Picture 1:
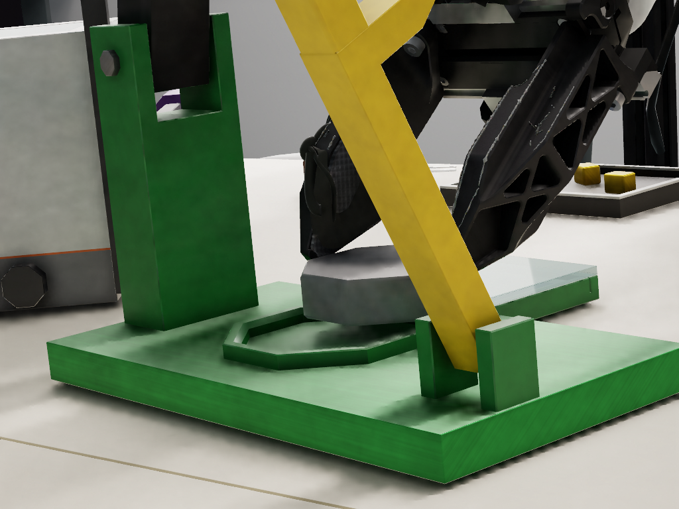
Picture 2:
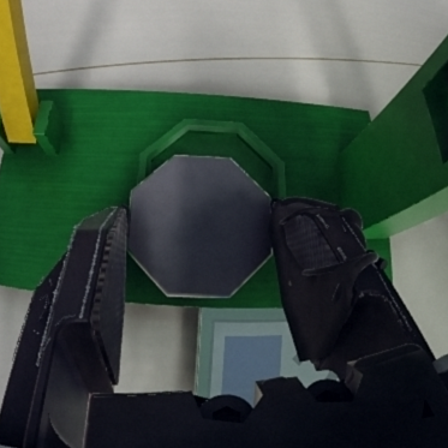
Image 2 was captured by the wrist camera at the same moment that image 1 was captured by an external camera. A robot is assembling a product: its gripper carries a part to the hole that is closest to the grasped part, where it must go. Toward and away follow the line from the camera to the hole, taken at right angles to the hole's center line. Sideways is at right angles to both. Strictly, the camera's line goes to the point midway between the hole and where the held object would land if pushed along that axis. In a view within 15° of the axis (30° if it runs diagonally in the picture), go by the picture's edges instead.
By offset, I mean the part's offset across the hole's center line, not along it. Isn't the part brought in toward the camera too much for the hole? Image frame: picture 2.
Yes

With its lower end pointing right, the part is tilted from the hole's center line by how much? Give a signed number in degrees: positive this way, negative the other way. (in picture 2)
0

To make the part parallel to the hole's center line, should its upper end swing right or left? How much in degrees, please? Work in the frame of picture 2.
0°

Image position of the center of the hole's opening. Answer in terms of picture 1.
x=330, y=325

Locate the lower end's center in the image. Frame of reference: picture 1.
x=389, y=304

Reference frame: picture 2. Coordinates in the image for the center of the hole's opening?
x=212, y=186

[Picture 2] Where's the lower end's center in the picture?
x=198, y=230

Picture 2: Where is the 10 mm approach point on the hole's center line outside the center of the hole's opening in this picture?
x=216, y=176

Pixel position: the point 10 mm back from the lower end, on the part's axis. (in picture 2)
x=201, y=223

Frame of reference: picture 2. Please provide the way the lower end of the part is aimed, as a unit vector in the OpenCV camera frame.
[0.00, 0.38, 0.93]

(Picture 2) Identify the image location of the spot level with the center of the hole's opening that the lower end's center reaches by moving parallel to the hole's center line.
x=197, y=232

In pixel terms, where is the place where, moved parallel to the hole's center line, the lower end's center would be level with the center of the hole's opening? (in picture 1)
x=390, y=313

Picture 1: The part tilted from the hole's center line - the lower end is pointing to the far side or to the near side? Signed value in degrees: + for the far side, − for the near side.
0

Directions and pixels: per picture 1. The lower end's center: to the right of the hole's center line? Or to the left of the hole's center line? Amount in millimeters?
15.9 mm right
